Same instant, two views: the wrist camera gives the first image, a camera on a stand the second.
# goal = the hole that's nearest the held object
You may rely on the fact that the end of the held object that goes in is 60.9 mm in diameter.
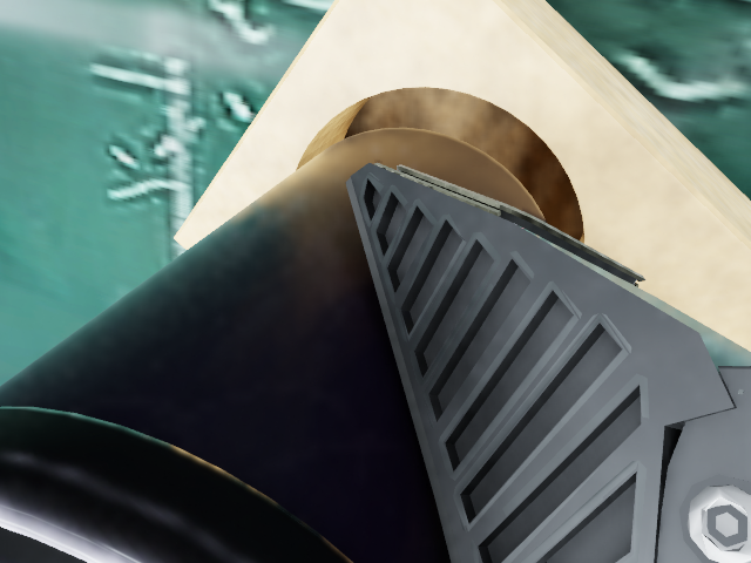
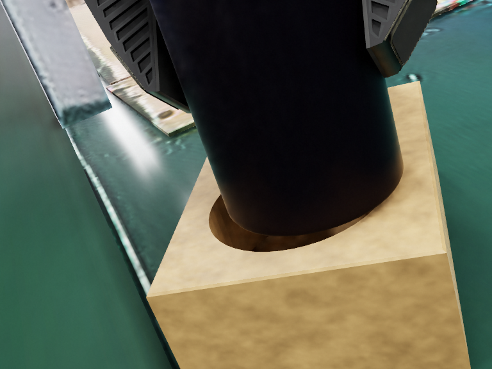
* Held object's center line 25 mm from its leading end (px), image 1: x=371, y=330
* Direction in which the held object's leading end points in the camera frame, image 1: [0.32, -0.45, 0.84]
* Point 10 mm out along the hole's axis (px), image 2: x=288, y=169
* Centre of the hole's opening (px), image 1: x=425, y=242
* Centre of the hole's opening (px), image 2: x=296, y=194
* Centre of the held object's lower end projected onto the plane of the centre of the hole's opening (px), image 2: x=314, y=188
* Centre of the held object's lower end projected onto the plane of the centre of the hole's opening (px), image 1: x=412, y=265
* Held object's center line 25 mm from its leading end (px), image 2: x=294, y=118
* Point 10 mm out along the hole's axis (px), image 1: x=413, y=262
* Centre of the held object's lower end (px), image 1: x=409, y=270
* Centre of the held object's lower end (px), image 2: x=313, y=183
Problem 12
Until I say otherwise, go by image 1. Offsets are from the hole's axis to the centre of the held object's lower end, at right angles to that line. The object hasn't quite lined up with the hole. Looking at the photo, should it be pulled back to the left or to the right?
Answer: It should be pulled back to the right.
